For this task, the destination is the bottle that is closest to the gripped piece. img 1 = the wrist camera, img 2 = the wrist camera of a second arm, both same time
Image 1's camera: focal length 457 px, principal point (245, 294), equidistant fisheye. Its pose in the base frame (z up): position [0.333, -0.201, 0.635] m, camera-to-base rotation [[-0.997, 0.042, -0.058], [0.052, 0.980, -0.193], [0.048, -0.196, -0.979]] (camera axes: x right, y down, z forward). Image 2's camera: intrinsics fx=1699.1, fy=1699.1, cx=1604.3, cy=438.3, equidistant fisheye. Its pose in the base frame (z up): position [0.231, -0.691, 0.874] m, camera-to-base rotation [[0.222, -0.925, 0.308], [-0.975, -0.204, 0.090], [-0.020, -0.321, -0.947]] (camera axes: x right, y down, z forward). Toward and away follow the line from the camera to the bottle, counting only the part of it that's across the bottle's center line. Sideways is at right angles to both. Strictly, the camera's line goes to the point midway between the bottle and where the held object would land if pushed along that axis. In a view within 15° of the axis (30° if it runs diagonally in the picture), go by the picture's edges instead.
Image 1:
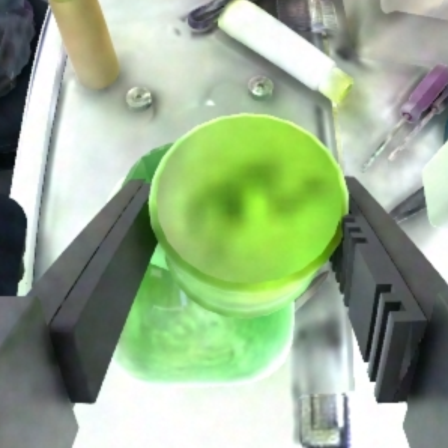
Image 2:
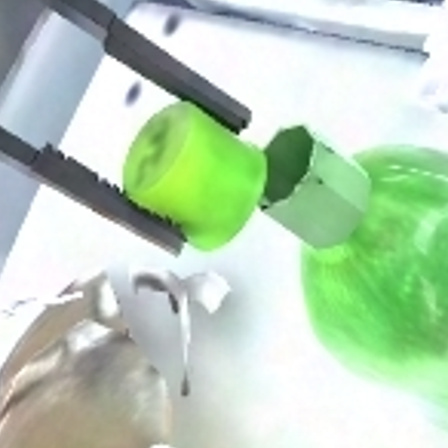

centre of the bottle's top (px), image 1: (178, 190)
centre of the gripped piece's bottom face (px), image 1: (242, 240)
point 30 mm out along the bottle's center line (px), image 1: (164, 126)
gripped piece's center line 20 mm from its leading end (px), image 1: (240, 210)
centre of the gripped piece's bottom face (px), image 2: (226, 198)
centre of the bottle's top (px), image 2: (282, 164)
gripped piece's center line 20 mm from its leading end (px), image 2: (187, 165)
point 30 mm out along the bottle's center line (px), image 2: (222, 119)
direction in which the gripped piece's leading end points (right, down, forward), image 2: [0.03, 0.39, 0.92]
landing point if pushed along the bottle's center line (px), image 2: (234, 203)
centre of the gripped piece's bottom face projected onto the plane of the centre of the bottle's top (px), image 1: (241, 245)
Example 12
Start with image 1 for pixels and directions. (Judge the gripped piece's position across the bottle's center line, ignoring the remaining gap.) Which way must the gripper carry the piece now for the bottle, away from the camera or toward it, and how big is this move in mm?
Away from the camera, 16 mm.
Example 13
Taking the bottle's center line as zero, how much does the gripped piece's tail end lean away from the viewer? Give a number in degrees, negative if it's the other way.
-1
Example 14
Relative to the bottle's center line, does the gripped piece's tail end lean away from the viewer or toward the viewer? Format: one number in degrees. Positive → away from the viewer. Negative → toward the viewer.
-1
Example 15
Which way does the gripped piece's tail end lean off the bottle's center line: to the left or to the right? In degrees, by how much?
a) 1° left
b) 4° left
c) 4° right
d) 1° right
b
